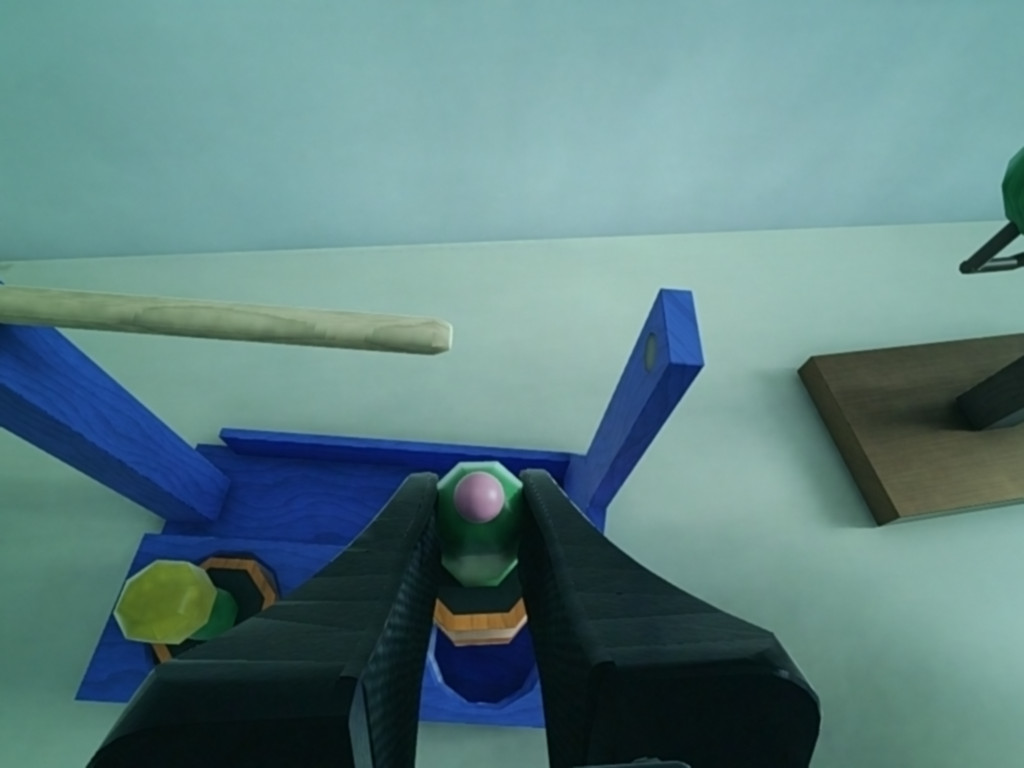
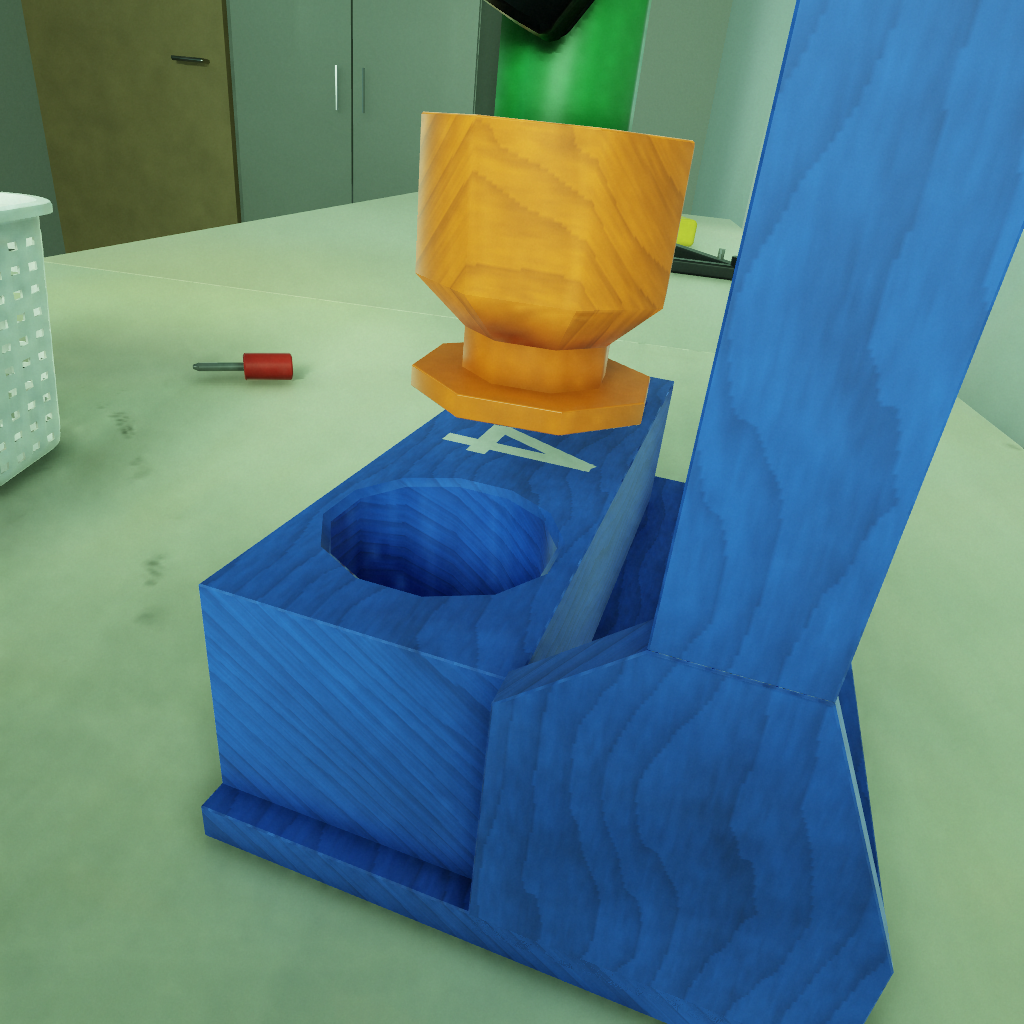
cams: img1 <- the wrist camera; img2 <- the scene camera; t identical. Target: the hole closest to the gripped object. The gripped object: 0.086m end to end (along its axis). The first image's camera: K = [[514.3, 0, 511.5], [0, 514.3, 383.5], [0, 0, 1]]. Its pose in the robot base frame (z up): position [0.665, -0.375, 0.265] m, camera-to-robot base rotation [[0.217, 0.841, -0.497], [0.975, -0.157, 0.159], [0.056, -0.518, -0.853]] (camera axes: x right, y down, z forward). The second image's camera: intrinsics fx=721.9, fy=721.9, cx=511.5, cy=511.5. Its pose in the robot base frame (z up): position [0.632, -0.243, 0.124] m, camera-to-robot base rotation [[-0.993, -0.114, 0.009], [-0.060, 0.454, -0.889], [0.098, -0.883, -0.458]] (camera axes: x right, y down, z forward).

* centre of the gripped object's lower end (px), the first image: [481, 577]
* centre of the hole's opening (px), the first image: [487, 633]
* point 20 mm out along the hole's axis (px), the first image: [488, 627]
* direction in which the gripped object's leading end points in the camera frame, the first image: [-0.05, 0.52, 0.85]
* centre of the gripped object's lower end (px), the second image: [532, 391]
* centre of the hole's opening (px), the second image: [443, 528]
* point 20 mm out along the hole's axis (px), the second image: [449, 434]
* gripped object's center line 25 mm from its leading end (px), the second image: [549, 245]
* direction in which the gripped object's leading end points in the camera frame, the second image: [-0.10, 0.89, 0.45]
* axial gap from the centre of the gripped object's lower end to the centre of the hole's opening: 30.0 mm
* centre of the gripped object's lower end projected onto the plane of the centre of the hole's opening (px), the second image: [515, 537]
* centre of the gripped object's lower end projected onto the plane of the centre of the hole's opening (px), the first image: [480, 593]

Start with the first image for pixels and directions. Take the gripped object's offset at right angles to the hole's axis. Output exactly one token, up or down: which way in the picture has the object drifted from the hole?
up

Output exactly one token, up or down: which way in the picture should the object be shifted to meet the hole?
down

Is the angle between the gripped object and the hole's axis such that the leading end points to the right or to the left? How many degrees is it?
1° right

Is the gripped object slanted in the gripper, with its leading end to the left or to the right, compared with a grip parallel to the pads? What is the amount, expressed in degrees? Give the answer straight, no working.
0°
